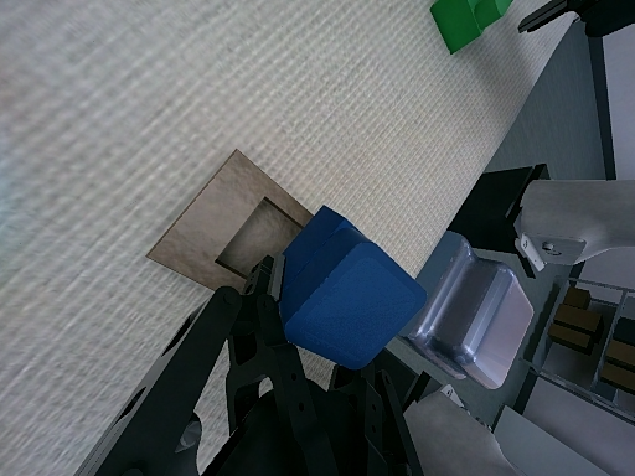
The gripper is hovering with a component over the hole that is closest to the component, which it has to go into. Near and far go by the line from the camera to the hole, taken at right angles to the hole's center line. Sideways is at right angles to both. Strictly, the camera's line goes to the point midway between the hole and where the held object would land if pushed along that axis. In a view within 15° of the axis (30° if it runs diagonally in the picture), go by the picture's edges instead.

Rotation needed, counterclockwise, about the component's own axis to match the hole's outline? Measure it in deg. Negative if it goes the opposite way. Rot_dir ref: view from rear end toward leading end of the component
-0.4
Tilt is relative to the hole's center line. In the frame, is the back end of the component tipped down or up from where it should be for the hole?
down
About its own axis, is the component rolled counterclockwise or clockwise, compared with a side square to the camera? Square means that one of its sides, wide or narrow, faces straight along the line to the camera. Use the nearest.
Counterclockwise
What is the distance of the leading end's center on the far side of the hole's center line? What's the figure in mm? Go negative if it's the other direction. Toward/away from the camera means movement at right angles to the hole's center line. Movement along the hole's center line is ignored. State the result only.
29.2
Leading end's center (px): (325, 262)
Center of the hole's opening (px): (273, 250)
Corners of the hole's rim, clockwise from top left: (265, 195), (320, 240), (280, 299), (214, 261)
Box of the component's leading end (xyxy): [265, 204, 377, 309]
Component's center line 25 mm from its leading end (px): (337, 279)
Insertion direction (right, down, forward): [-0.44, -0.12, 0.89]
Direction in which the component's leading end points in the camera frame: [-0.28, -0.33, 0.90]
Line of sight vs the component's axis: 32.5°
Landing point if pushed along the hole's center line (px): (306, 253)
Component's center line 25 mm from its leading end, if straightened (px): (344, 271)
